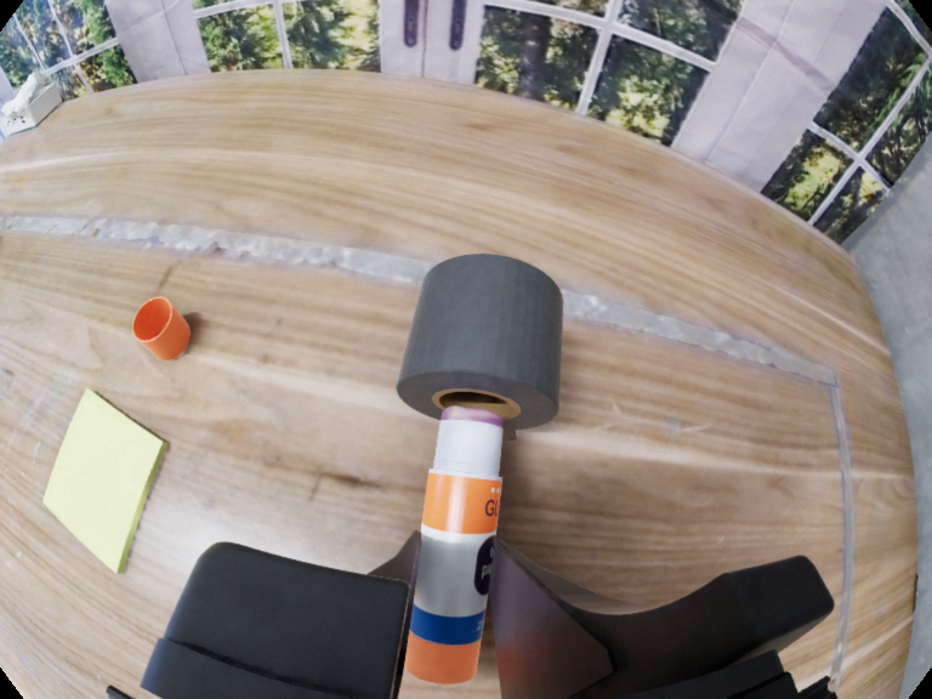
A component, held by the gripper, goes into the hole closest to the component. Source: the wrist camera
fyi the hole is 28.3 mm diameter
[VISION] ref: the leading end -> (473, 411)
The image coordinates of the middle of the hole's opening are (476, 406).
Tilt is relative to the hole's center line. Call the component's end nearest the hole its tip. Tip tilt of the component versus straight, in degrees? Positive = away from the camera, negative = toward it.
-8°
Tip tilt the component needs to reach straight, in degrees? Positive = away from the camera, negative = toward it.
+8°
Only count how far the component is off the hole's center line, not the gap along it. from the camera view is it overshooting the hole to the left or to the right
to the left
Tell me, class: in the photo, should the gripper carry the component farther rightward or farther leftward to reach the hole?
It should carry it farther rightward.
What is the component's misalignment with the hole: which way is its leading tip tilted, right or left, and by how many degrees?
Left, 2 degrees
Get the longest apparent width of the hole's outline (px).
75 px
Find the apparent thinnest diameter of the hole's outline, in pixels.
25 px
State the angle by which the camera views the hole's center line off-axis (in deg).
71°
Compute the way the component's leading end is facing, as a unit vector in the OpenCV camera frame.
[0.12, -0.93, 0.34]
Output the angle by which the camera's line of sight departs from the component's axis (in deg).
79°
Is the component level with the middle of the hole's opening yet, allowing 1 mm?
Yes
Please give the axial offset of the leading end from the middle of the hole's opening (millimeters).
1.0 mm
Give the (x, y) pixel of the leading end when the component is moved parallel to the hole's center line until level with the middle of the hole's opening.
(473, 408)
